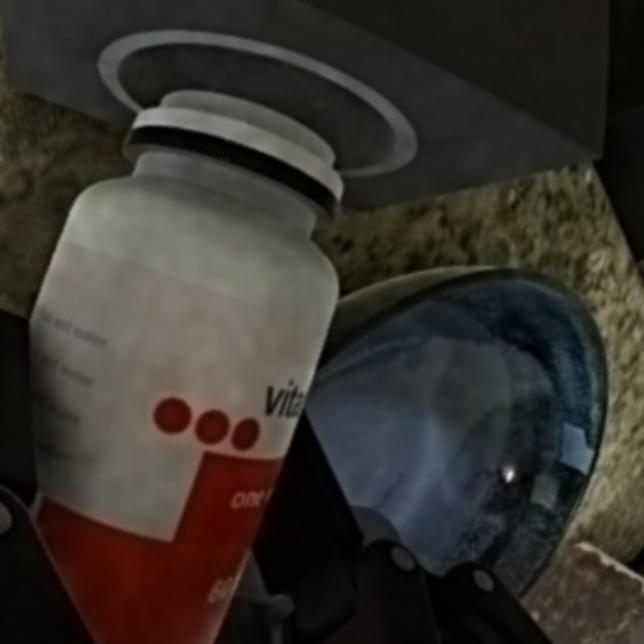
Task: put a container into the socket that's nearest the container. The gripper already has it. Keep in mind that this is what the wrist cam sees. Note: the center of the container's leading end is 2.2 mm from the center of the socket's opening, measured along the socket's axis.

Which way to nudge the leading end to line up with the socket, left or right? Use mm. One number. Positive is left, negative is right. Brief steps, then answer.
Leading end at (246, 133), socket at (254, 116)
Gap along the axis ≈ 2.2 mm
Pushed straight in, it lands at (250, 122)
Its miss has a component of 2.3 px left
Scale that way ≈ 5.42 px/mm
Offset = 2.3 / 5.42 = 0.4 mm
=> -0.4
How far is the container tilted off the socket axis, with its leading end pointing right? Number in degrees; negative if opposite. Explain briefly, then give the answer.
Leading end at (246, 133)
50 mm back along its center line: (156, 391)
If it were straight, that would be at (170, 397)
The difference has a component of 15.3 px left
At about 5.68 px/mm, that's 15.3 / 5.68 = 2.7 mm
Its back end leans asin(2.7 / 50) = 3° that way, so its leading end points right
=> +3
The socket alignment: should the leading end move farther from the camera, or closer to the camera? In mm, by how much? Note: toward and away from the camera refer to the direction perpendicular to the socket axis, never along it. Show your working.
Leading end at (246, 133), socket at (254, 116)
Gap along the axis ≈ 2.2 mm
Pushed straight in, it lands at (250, 122)
Its miss has a component of 7.0 px farther from the camera
Scale that way ≈ 1.81 px/mm
Offset = 7.0 / 1.81 = 3.9 mm
=> closer, 3.9 mm
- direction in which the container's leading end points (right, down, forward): [0.32, -0.93, 0.20]
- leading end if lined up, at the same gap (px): (251, 127)
